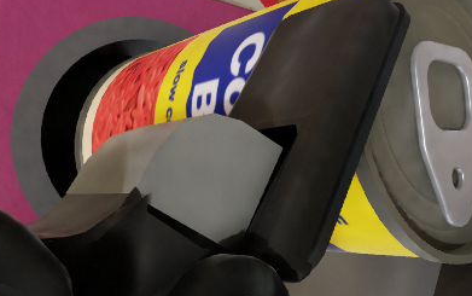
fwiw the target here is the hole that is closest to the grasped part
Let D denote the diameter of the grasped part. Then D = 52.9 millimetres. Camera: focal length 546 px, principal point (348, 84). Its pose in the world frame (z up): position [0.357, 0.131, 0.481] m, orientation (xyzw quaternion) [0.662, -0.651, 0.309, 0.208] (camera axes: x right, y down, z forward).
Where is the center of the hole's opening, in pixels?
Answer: (148, 134)
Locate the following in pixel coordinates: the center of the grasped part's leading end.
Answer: (172, 144)
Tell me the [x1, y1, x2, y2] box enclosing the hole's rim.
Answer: [41, 39, 233, 234]
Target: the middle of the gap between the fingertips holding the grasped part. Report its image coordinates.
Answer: (444, 107)
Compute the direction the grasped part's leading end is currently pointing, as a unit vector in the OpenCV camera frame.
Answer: [-0.74, 0.15, 0.66]
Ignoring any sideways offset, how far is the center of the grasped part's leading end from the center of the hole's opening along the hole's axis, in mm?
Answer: 3.6 mm
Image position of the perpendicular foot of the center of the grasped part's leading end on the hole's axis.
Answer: (153, 133)
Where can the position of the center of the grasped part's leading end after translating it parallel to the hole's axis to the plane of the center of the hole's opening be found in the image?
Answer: (167, 145)
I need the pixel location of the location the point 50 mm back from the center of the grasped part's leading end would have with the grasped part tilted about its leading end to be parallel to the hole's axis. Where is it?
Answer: (277, 133)
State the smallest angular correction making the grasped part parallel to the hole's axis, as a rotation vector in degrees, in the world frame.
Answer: [-5, -2, 0]
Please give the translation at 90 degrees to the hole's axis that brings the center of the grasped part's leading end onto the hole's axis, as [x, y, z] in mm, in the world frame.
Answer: [3.1, 5.5, 0.0]
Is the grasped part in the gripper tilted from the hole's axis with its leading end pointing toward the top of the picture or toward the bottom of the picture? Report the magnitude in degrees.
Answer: Down, 1.4°
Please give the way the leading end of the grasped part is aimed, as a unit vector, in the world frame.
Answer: [-0.04, 0.08, -1.00]
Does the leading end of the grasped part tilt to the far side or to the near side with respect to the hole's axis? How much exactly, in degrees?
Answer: Near side, 5.1°
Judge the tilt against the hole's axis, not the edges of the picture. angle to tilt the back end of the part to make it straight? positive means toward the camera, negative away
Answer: +5.1°
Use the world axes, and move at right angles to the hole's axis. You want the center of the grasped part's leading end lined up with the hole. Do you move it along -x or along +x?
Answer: +x
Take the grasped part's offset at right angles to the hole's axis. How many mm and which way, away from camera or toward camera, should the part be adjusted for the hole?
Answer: 5.1 mm toward the camera.
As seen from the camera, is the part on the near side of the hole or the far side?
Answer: far
